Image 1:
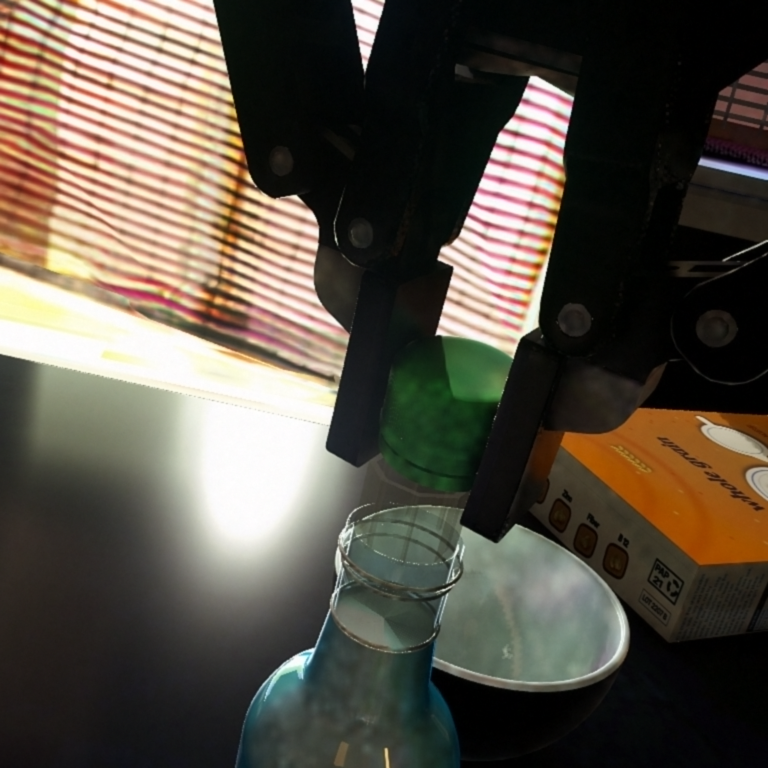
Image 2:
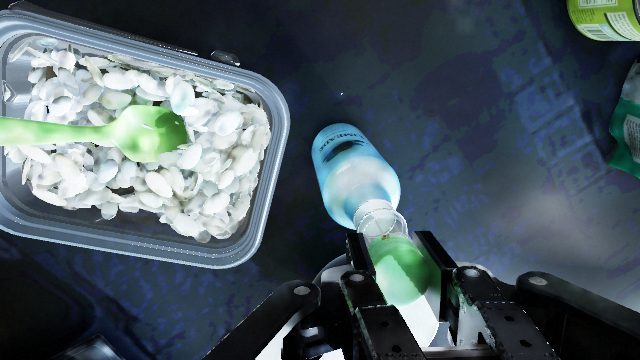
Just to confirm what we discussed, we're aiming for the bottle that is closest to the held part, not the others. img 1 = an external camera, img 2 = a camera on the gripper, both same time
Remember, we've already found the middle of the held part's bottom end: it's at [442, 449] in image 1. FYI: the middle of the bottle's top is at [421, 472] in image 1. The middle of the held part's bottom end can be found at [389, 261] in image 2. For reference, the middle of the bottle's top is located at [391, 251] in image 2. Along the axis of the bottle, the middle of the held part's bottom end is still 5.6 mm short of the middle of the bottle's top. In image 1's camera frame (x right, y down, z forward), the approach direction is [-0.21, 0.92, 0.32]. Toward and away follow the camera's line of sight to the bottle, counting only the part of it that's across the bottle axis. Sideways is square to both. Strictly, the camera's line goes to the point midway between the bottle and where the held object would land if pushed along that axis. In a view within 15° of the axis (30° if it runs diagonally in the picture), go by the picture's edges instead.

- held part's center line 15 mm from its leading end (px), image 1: [458, 384]
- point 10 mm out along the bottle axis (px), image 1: [433, 425]
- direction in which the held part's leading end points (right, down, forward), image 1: [-0.16, 0.84, 0.53]
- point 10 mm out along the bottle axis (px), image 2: [398, 264]
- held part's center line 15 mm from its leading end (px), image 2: [397, 275]
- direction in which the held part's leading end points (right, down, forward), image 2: [-0.02, -0.15, 0.99]
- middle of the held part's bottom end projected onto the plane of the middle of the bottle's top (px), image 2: [386, 254]
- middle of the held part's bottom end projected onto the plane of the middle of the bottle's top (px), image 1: [435, 475]
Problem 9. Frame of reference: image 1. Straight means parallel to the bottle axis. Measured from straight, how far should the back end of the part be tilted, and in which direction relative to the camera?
13°, away from the camera
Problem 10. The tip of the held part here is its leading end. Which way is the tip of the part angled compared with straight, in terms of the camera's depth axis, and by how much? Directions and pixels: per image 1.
Away from the camera, 13°
